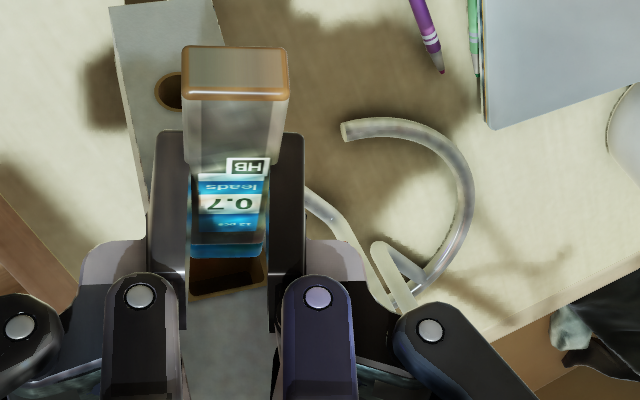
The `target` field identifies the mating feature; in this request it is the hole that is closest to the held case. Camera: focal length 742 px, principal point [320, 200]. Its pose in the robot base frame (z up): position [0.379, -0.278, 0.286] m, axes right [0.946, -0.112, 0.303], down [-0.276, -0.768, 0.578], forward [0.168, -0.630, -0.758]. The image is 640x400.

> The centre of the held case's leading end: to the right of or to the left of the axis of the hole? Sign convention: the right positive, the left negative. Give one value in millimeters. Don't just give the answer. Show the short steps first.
Leading end at [224, 240], hole at [223, 267]
Gap along the axis ≈ 20.8 mm
Pushed straight in, it lands at [222, 272]
Its miss has a component of 1.0 px to the left
Scale that way ≈ 3.53 px/mm
Offset = 1.0 / 3.53 = 0.3 mm
Answer: -0.3
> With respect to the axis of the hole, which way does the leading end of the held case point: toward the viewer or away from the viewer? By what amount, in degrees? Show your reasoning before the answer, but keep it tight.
Leading end at [224, 240]
50 mm back along its center line: [231, 139]
If it were straight, that would be at [233, 133]
The difference has a component of 6.4 px toward the viewer
At about 4.11 px/mm, that's 6.4 / 4.11 = 1.6 mm
Its back end leans asin(1.6 / 50) = 2° that way, so its leading end points away from the viewer
Answer: 2 deg away
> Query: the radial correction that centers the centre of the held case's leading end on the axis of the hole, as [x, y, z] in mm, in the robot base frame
[0.8, 0.5, -1.3]
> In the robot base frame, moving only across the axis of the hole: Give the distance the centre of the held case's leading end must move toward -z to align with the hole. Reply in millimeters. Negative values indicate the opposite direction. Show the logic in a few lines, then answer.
Move to the right ≈ 0.3 mm, along [0.93, -0.25, 0.25]
Move away from the viewer ≈ 1.6 mm, along [0.33, 0.36, -0.87]
z: 0.3 × 0.25 + 1.6 × -0.87 = -1.3 mm
Answer: 1.3
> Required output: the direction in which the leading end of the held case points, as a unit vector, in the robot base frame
[-0.11, -0.89, -0.44]
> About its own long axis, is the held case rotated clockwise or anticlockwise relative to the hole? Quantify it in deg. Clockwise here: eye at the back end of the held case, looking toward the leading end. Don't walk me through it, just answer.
11 deg clockwise
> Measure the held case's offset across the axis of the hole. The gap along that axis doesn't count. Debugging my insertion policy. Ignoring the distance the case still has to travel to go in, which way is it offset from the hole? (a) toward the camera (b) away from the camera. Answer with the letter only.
a
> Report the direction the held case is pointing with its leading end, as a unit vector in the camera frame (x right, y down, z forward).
[-0.14, 0.46, 0.88]
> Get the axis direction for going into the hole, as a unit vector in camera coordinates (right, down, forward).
[-0.15, 0.48, 0.86]
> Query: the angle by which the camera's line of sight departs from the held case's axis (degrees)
24
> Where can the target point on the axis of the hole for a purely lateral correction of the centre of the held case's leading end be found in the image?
[226, 235]
